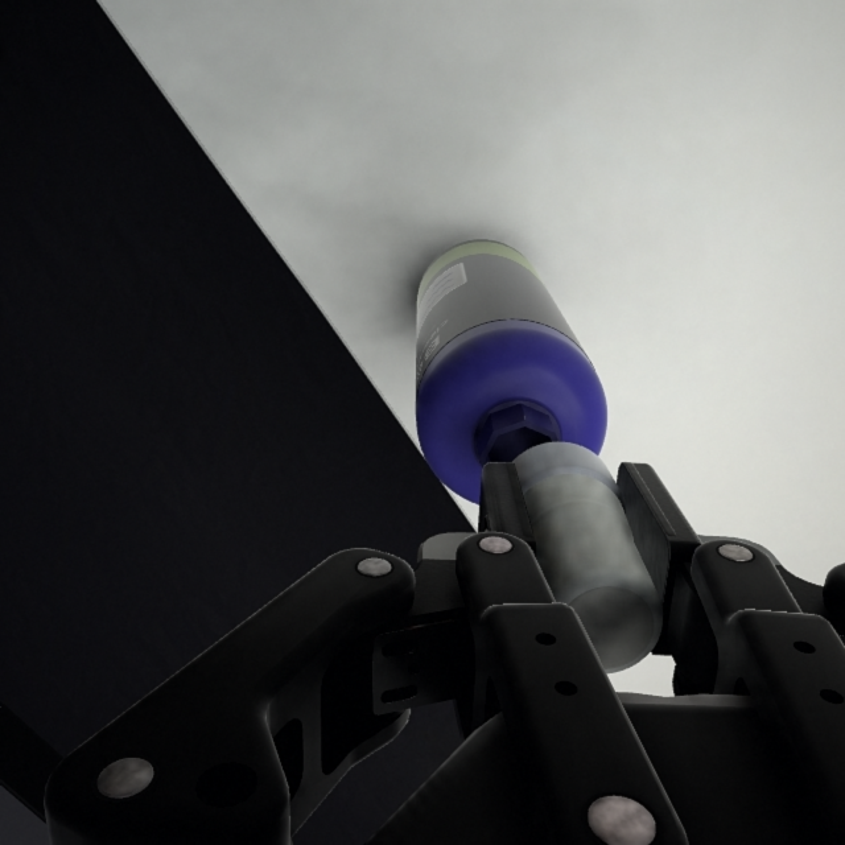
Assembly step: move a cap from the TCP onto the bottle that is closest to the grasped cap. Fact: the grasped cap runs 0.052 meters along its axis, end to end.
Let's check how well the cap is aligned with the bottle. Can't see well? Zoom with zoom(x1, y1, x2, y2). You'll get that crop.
zoom(310, 330, 750, 770)
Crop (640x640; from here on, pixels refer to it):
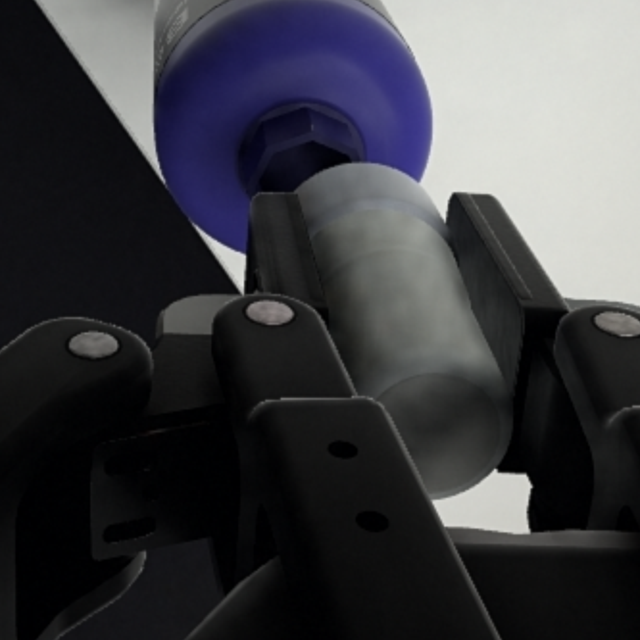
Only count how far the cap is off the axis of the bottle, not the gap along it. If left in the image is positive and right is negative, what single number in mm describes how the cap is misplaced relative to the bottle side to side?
-4.8 mm
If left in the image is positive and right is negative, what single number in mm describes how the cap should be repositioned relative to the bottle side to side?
+4.8 mm
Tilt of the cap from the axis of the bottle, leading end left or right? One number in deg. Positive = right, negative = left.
-1
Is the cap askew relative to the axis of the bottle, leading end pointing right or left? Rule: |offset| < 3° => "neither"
neither
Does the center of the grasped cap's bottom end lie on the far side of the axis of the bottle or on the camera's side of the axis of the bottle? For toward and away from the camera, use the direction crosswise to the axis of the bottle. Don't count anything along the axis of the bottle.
Far side
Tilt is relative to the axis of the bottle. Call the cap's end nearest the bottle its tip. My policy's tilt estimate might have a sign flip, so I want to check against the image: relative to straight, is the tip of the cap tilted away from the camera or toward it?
The tip is tilted away from the camera.
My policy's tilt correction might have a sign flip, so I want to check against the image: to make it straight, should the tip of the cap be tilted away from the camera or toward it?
The tip should be tilted toward the camera.
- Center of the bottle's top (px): [308, 188]
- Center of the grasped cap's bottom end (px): [356, 240]
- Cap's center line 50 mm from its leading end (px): [427, 427]
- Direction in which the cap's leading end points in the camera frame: [0.00, -0.32, 0.95]
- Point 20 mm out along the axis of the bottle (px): [324, 247]
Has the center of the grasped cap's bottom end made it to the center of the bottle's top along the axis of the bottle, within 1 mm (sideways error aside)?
No
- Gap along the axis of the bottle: 15.4 mm
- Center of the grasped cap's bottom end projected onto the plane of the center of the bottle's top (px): [341, 196]
